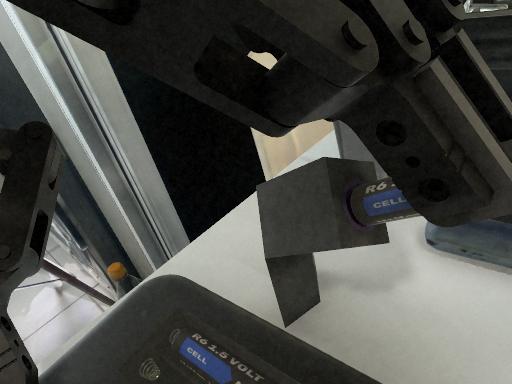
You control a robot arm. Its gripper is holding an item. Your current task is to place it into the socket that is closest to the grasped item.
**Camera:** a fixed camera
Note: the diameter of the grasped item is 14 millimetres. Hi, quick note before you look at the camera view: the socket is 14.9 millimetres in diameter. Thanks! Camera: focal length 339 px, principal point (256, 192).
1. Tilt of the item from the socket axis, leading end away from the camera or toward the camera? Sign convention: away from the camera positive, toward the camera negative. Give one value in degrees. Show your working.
If it were straight, the item would be seen about 53° from end-on
It's seen about 54° from end-on
Its rear end leans 54 - 53 = 1° away from the camera, so its leading end points toward the camera
Answer: -1
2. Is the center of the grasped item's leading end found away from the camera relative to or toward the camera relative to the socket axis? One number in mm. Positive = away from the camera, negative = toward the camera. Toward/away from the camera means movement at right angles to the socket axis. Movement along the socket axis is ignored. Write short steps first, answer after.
Leading end at (363, 205), socket at (361, 204)
Gap along the axis ≈ 0.5 mm
Pushed straight in, it lands at (362, 206)
Its miss has a component of 0.7 px away from the camera
Scale that way ≈ 1.82 px/mm
Offset = 0.7 / 1.82 = 0.4 mm
Answer: 0.4
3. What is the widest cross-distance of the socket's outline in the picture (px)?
44
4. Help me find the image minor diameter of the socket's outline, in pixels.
27
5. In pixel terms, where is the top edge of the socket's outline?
(355, 183)
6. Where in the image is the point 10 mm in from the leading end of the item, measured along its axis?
(388, 199)
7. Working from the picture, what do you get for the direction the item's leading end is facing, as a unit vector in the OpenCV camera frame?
[-0.56, 0.23, 0.79]
